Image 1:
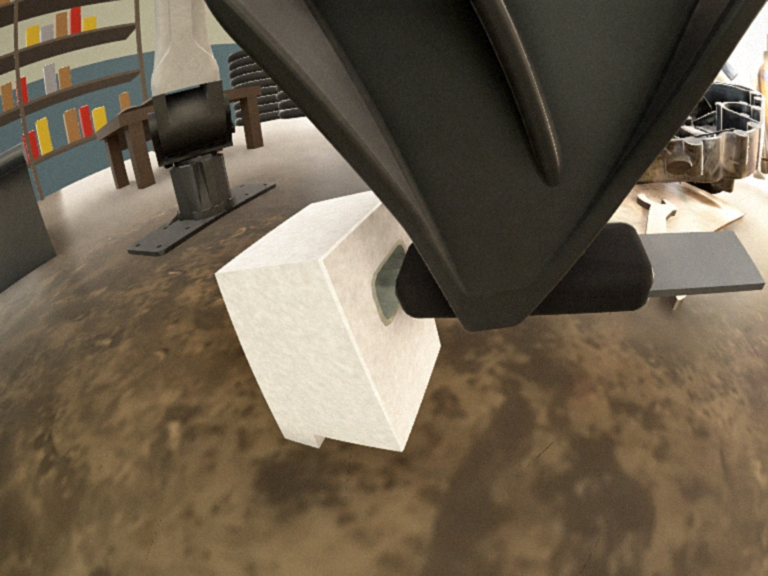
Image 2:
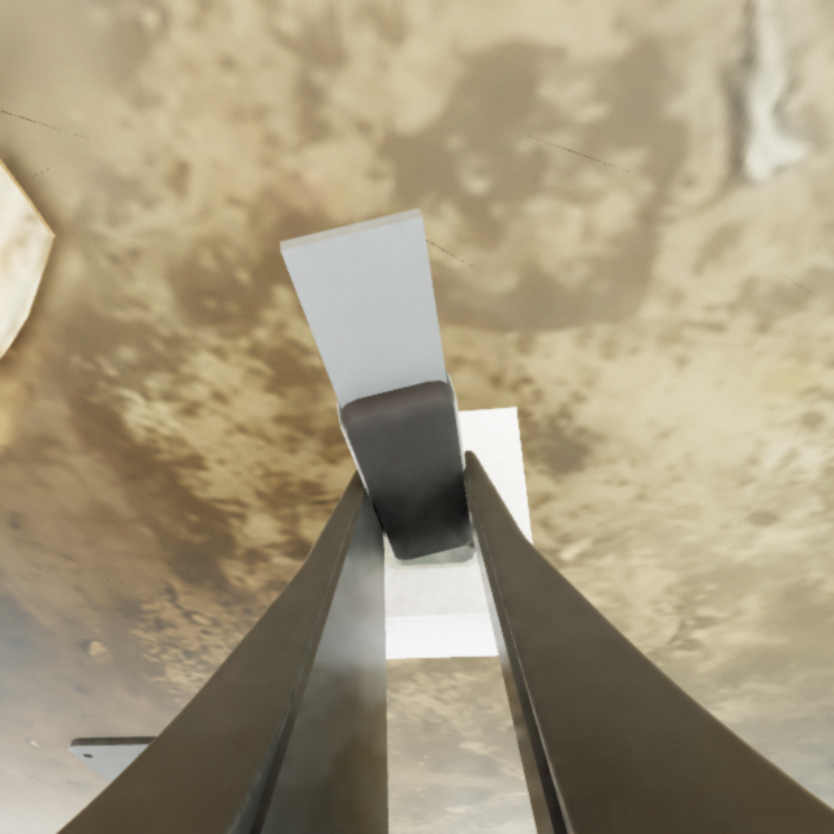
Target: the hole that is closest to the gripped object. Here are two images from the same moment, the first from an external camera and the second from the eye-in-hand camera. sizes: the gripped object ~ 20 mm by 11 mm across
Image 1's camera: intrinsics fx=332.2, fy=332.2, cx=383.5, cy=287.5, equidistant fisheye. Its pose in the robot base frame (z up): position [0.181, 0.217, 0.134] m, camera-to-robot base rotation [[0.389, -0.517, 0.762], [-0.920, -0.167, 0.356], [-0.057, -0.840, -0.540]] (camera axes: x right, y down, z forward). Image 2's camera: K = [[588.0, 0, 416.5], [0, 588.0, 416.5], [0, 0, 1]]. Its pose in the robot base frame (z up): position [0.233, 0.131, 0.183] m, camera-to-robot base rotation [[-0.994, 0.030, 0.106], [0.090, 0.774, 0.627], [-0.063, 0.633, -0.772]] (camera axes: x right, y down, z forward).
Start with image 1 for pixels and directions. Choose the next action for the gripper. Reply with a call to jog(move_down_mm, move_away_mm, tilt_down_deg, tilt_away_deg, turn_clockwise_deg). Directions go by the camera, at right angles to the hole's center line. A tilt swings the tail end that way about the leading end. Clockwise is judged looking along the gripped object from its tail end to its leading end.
jog(0.3, 0.5, 0, 0, 12)

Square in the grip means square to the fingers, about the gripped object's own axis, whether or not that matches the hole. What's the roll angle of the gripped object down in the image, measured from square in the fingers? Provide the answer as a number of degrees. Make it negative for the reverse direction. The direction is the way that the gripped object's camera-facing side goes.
7
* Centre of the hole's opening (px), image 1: (394, 279)
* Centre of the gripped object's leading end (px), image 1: (405, 277)
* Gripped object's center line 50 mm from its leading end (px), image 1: (619, 264)
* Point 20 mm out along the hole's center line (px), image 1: (475, 274)
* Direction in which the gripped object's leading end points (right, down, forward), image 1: [-0.90, 0.05, 0.44]
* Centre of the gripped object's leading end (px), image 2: (431, 537)
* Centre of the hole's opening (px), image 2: (432, 541)
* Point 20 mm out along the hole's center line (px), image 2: (421, 500)
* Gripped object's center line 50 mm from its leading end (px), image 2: (397, 408)
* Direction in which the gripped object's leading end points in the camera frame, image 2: [0.14, 0.61, 0.78]
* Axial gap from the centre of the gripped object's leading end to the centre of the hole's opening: 2.9 mm
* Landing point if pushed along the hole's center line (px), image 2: (433, 543)
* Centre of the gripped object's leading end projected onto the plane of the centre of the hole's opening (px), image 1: (393, 278)

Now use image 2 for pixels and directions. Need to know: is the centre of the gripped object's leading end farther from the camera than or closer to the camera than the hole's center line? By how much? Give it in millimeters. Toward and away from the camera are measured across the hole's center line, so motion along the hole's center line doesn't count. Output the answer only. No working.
Closer, 0.6 mm
